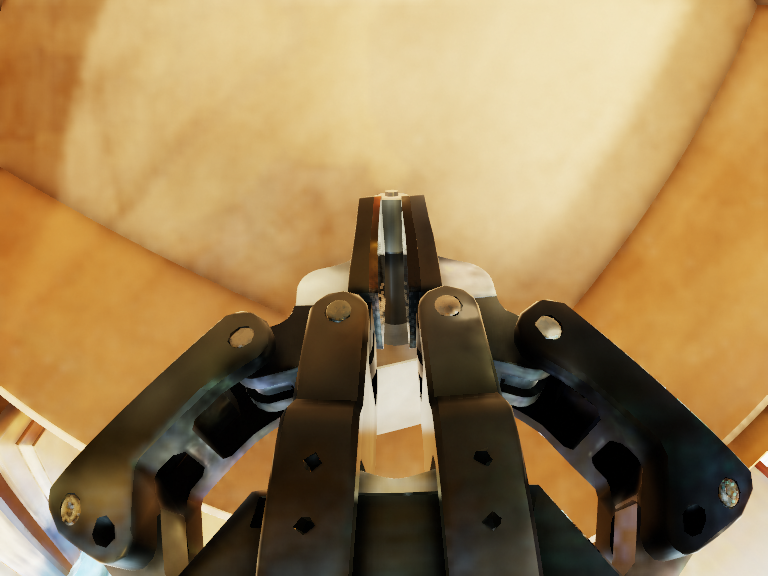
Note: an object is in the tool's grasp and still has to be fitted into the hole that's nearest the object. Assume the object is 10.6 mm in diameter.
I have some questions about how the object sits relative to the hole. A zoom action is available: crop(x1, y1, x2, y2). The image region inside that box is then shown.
crop(260, 200, 450, 390)
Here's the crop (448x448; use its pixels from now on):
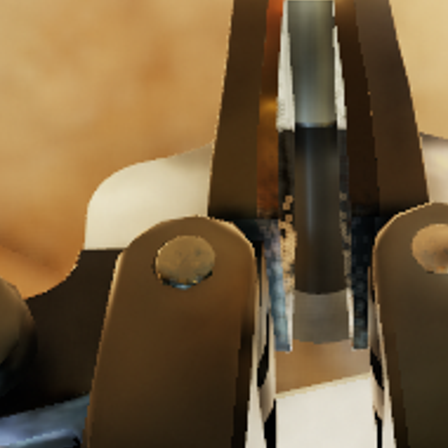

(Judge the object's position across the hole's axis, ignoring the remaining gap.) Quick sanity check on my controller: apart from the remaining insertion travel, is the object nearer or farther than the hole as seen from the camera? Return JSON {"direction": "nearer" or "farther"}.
{"direction": "farther"}

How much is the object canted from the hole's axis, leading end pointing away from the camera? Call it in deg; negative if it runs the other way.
0
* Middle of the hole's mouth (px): (324, 311)
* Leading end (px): (320, 279)
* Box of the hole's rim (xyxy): [271, 281, 377, 343]
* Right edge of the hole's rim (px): (377, 308)
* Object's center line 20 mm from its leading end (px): (316, 154)
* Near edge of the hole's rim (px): (325, 344)
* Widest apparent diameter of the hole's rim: 106 px
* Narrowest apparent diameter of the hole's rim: 61 px
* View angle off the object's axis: 56°
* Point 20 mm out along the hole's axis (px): (319, 189)
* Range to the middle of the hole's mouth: 12.8 cm
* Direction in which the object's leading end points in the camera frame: [0.04, 0.87, 0.48]
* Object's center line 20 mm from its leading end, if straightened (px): (315, 154)
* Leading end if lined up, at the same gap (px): (323, 289)
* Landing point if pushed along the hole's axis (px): (321, 300)
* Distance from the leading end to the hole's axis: 2.7 mm
